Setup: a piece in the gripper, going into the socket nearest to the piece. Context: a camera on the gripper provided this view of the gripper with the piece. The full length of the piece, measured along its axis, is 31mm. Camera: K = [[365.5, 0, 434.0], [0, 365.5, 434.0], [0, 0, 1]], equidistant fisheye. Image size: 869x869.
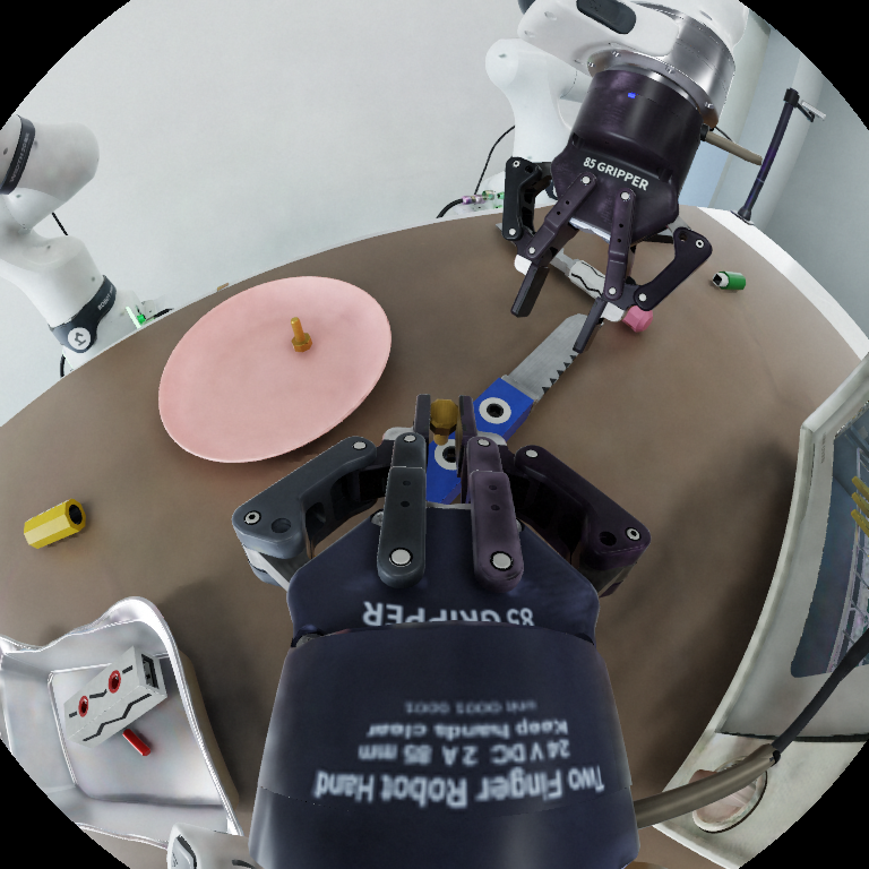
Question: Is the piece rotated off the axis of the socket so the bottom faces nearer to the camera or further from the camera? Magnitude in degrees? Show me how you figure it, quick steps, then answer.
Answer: If it were straight, the piece would be seen about 31° from end-on
It's seen about 26° from end-on
Its top leans 31 - 26 = 5° nearer to the camera, so its bottom points further from the camera
So: further, 5 deg

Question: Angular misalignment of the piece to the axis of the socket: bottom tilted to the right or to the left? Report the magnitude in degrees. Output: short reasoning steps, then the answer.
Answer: Bottom at (440, 440)
30 mm back along its center line: (443, 412)
If it were straight, that would be at (443, 408)
The difference has a component of 1.3 px to the right
At about 2.09 px/mm, that's 1.3 / 2.09 = 0.6 mm
Its top leans asin(0.6 / 30) = 1° that way, so its bottom points to the left
So: left, 1 deg

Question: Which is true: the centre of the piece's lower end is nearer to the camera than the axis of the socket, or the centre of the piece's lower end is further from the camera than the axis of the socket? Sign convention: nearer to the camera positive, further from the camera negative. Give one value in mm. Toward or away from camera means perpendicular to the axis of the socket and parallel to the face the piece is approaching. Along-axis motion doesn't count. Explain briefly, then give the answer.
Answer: Bottom at (440, 440), socket at (451, 454)
Gap along the axis ≈ 19.4 mm
Pushed straight in, it lands at (439, 457)
Its miss has a component of 4.3 px nearer to the camera
Scale that way ≈ 1.47 px/mm
Offset = 4.3 / 1.47 = 2.9 mm
So: 2.9

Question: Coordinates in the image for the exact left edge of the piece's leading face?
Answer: (434, 439)

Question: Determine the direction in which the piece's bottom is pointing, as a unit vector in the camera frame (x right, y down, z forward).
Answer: [-0.03, 0.46, 0.89]
